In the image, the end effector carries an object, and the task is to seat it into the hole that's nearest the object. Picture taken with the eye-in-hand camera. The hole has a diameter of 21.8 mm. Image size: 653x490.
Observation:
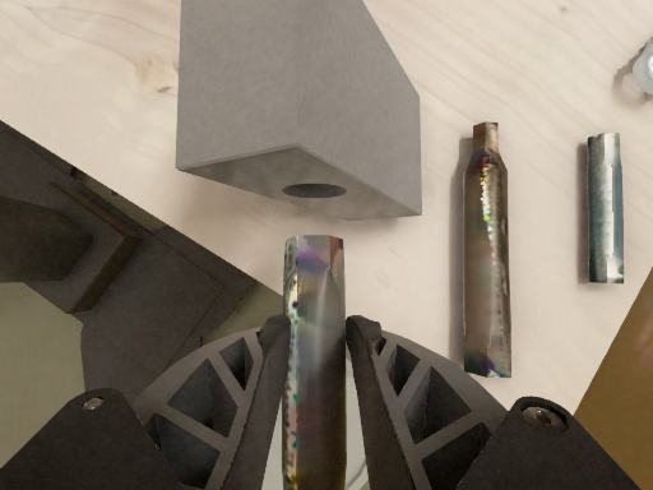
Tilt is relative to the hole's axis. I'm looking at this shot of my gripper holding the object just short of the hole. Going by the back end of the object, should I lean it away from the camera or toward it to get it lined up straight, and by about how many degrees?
Away from the camera, 3°
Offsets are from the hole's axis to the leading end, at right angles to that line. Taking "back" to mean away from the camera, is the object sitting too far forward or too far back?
too far forward
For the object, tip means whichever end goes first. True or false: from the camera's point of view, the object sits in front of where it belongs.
True
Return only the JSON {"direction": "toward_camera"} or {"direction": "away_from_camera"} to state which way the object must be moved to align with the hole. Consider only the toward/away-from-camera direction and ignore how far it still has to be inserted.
{"direction": "away_from_camera"}
